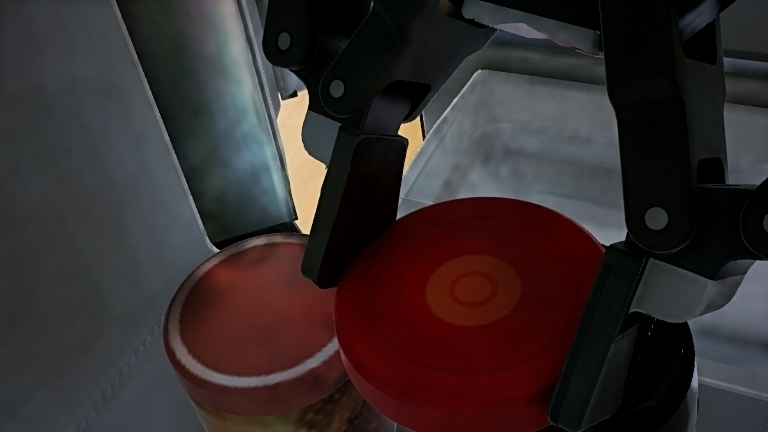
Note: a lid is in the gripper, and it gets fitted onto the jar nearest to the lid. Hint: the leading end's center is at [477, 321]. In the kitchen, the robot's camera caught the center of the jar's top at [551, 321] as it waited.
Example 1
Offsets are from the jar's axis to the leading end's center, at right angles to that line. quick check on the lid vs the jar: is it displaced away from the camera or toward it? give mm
toward the camera, 1.2 mm
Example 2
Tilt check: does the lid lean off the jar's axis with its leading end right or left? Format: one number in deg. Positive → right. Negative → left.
1
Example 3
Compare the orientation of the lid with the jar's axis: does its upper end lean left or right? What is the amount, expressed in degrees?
left, 1 degree
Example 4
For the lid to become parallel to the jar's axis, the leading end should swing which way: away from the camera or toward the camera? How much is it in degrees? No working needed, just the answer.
away, 1 degree
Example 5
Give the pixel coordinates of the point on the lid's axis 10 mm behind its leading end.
[473, 292]
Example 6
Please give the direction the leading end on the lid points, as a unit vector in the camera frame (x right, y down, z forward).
[0.16, 0.73, 0.67]
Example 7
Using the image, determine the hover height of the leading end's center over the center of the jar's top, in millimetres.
2.6 mm
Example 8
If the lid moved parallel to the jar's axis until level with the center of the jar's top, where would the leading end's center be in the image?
[478, 328]
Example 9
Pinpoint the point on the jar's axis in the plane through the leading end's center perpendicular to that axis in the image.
[551, 314]
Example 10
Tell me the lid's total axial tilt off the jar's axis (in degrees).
1 degree
